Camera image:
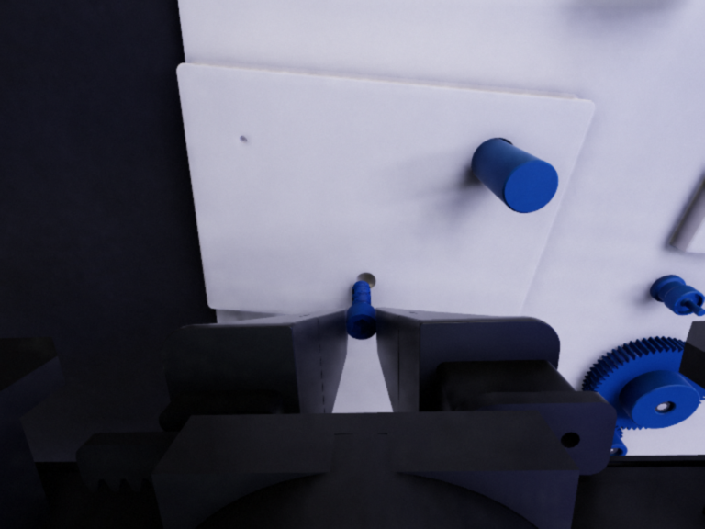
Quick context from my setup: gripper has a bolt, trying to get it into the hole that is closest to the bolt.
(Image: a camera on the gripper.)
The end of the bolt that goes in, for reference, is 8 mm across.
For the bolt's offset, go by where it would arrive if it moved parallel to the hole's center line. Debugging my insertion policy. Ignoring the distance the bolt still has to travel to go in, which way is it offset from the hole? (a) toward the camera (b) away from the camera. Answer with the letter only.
b

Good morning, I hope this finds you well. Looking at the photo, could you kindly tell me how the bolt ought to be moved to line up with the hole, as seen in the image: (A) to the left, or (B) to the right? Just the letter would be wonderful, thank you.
B
